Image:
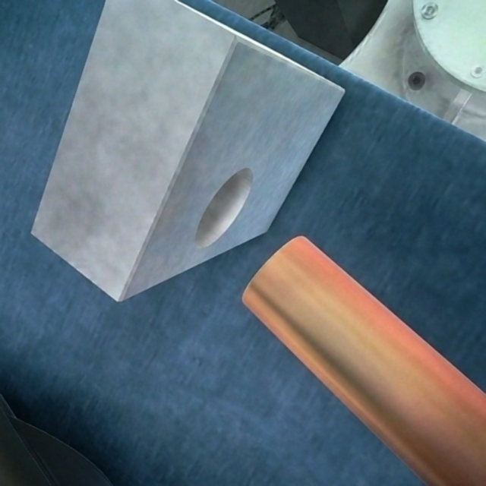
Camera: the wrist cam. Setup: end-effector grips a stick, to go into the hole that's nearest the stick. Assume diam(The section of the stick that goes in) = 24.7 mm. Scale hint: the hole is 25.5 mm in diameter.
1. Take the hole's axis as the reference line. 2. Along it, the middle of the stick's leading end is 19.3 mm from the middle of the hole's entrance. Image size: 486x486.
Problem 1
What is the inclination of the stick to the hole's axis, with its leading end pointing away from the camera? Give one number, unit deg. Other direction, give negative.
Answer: 2
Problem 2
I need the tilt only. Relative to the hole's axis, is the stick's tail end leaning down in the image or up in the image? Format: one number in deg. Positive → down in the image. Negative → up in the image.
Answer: 8
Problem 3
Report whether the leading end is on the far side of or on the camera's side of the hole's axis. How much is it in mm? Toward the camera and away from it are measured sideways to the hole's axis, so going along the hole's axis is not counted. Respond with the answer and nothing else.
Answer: far side, 3.9 mm
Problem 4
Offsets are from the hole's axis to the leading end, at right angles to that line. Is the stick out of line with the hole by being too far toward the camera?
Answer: No
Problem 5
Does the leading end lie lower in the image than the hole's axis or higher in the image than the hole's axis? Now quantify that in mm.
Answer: lower, 6.2 mm
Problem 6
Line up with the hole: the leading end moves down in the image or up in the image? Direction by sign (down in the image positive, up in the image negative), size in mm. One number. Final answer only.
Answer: -6.2
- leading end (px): (272, 268)
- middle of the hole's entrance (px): (225, 209)
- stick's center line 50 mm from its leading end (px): (422, 407)
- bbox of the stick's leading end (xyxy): [240, 234, 303, 301]
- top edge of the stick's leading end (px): (302, 235)
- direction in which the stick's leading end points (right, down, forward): [-0.70, -0.66, 0.28]
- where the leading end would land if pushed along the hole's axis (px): (216, 229)
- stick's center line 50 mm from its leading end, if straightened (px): (439, 383)
